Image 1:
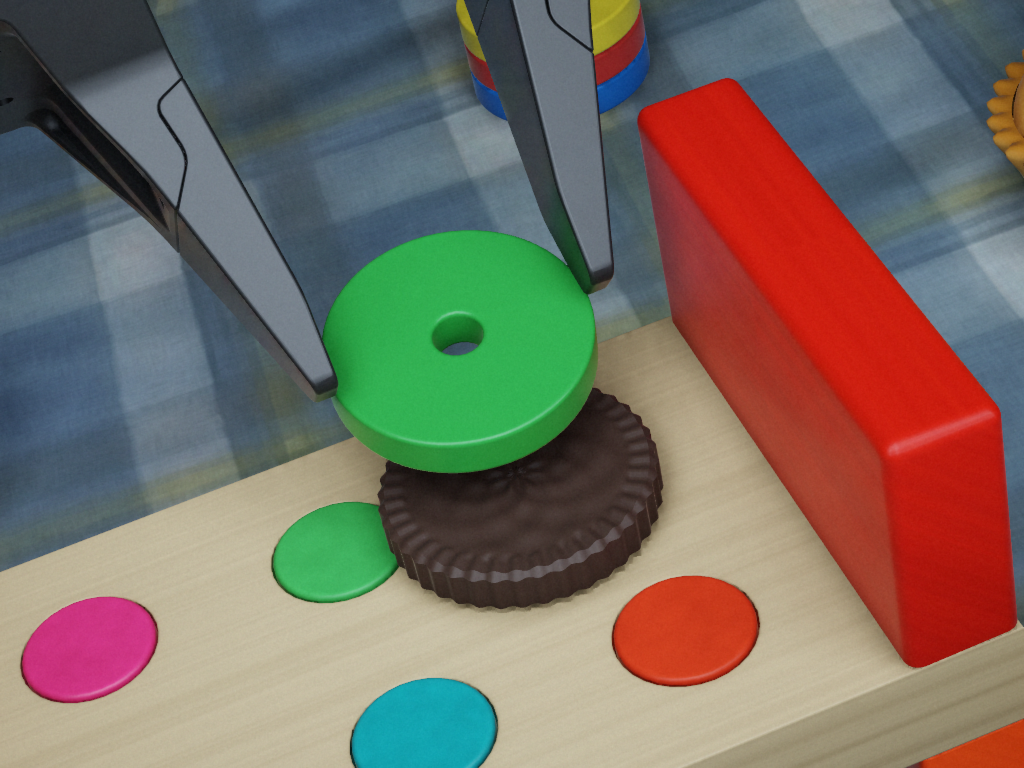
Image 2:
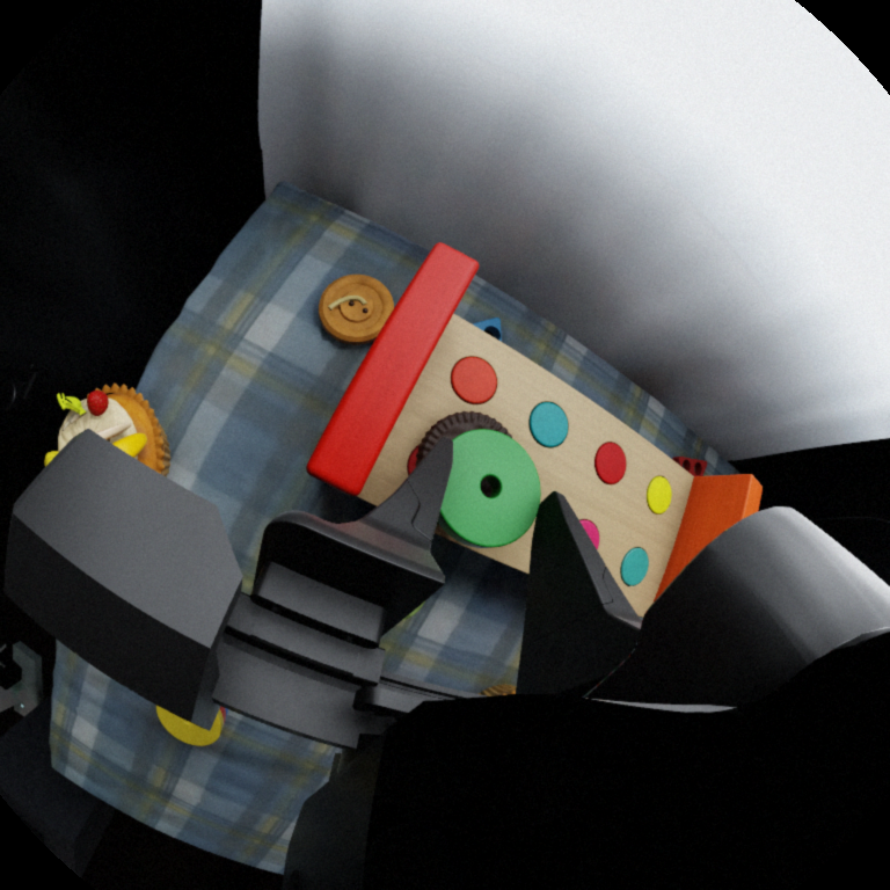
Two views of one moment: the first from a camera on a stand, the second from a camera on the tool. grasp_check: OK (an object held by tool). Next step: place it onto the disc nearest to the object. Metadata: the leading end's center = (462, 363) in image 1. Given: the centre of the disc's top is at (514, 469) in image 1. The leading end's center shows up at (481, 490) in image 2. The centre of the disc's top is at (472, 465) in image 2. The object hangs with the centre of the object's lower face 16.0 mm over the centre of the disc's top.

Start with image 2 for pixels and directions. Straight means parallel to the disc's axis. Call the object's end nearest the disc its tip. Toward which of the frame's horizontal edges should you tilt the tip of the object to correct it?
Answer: Toward the top edge
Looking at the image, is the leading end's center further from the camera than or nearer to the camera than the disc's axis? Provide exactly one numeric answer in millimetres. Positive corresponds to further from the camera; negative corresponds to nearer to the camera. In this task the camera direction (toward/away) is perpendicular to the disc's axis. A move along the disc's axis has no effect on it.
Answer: -2.6
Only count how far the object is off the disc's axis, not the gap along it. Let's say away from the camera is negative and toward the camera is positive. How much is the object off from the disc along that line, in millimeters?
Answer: +2.6 mm
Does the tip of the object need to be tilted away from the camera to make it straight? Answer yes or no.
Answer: yes
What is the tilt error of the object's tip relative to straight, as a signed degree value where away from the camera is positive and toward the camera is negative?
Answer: -5°
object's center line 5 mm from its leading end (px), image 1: (459, 344)
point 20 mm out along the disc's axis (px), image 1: (491, 376)
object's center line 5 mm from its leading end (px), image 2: (487, 487)
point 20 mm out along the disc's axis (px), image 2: (491, 463)
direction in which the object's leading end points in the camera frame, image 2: [-0.35, 0.27, 0.90]
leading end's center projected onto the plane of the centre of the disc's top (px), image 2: (467, 489)
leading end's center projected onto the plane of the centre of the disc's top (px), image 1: (481, 436)
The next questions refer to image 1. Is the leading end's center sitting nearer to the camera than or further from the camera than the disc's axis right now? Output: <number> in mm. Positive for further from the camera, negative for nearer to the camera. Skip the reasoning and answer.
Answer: 9.5
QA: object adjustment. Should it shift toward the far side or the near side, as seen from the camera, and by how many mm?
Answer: Near side, 9.5 mm
